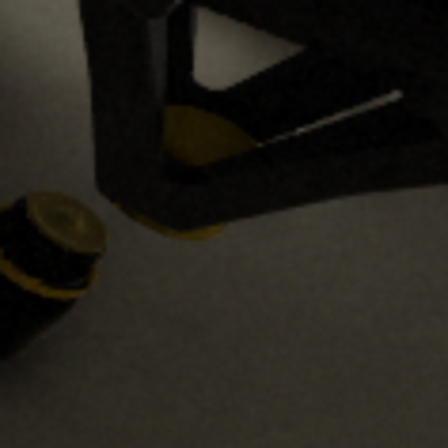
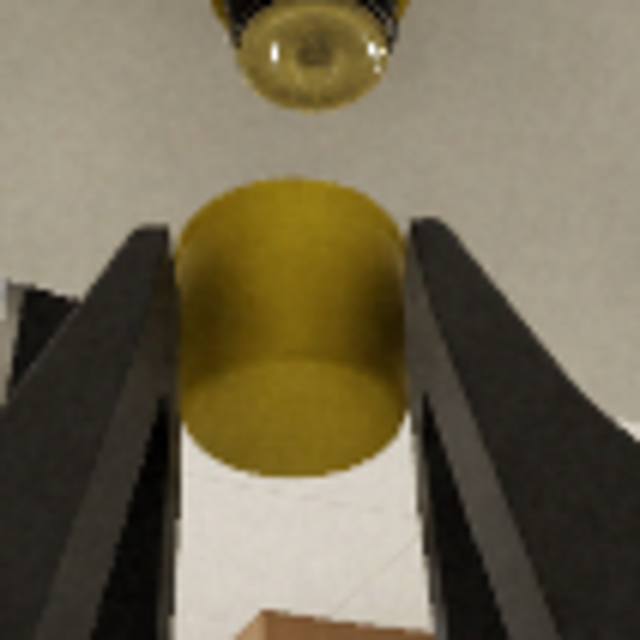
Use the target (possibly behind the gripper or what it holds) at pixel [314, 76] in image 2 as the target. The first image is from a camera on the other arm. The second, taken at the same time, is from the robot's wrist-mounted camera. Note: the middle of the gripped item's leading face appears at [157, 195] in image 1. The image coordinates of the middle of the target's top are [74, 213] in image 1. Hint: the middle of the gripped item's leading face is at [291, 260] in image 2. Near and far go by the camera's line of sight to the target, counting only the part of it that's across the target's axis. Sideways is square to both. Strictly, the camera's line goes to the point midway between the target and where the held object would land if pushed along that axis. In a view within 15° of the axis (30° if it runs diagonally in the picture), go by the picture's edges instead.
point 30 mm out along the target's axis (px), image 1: [155, 137]
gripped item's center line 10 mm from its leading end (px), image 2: [292, 341]
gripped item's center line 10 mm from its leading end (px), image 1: [183, 167]
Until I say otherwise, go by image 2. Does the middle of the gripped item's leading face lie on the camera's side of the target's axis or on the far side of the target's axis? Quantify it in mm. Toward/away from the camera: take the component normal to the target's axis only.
6.6 mm to the far side
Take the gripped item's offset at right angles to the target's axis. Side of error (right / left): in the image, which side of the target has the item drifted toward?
Left
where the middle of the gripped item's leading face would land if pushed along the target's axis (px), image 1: [106, 240]
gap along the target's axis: 18.7 mm
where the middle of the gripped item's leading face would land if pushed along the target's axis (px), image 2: [288, 124]
